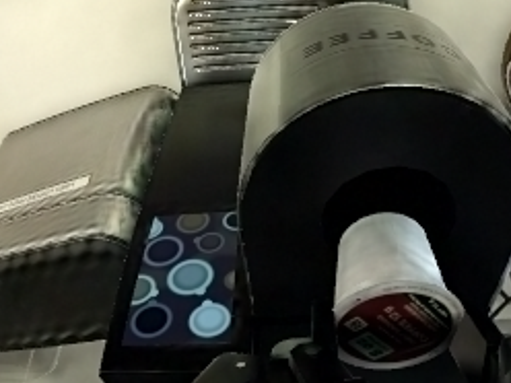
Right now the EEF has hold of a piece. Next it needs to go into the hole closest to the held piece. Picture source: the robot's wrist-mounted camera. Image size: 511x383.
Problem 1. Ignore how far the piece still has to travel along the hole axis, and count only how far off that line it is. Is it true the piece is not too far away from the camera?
No
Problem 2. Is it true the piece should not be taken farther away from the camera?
Yes
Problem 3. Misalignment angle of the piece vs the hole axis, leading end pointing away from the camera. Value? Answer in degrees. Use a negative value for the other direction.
4
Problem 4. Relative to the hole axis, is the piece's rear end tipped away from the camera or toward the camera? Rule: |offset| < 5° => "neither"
neither
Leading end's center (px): (382, 243)
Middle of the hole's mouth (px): (389, 221)
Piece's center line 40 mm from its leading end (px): (393, 320)
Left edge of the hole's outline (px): (321, 236)
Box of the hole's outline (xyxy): [320, 166, 456, 267]
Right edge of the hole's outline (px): (457, 208)
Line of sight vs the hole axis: 44°
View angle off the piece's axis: 43°
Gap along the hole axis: 2.7 mm
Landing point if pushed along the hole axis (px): (381, 239)
